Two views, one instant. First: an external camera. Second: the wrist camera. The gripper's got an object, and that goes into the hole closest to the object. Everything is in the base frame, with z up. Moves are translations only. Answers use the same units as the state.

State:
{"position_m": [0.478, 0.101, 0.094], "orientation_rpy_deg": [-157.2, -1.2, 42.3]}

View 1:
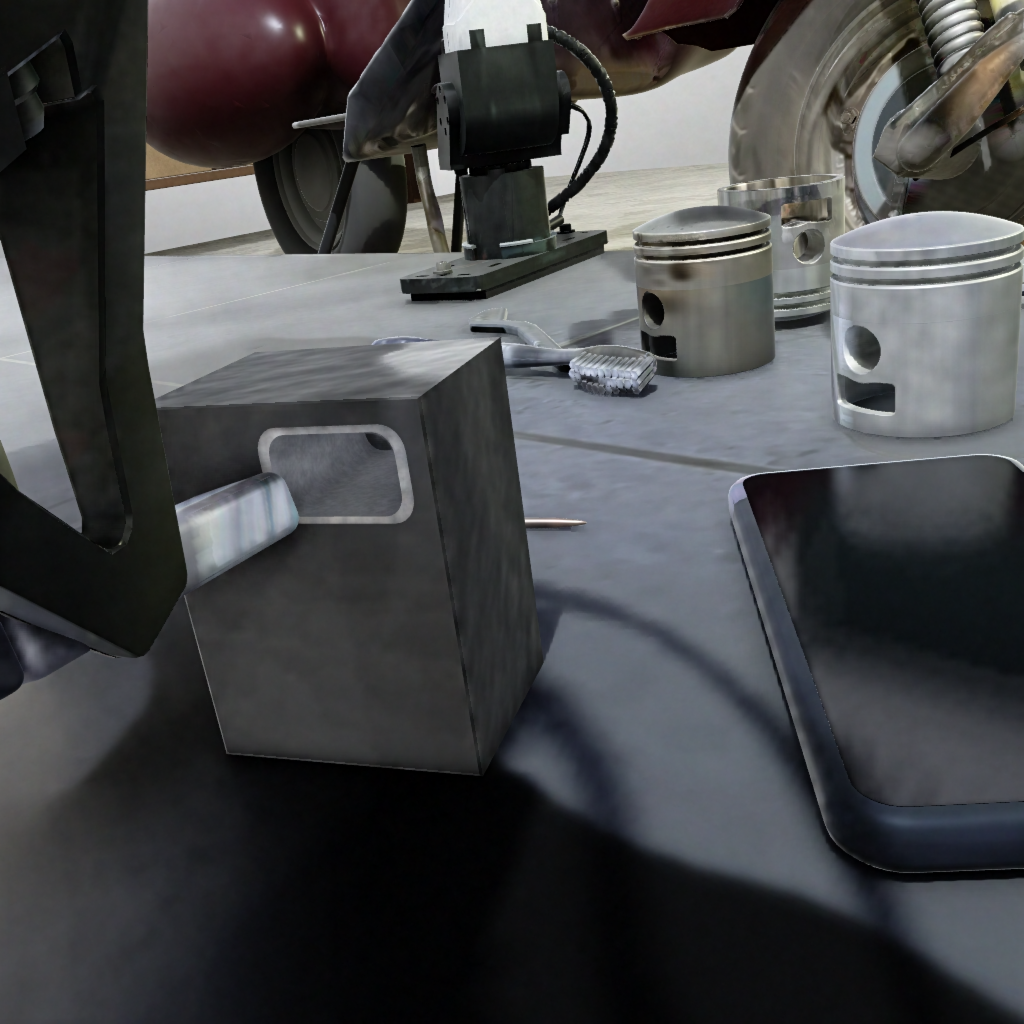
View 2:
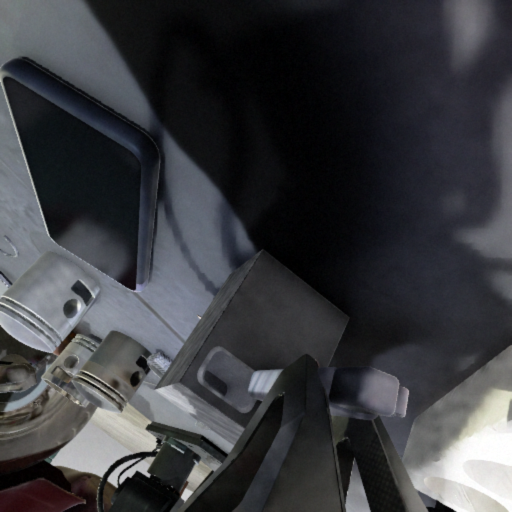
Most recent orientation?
[-157.2, -1.2, 42.3]
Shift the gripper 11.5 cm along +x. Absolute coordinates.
[0.593, 0.101, 0.094]
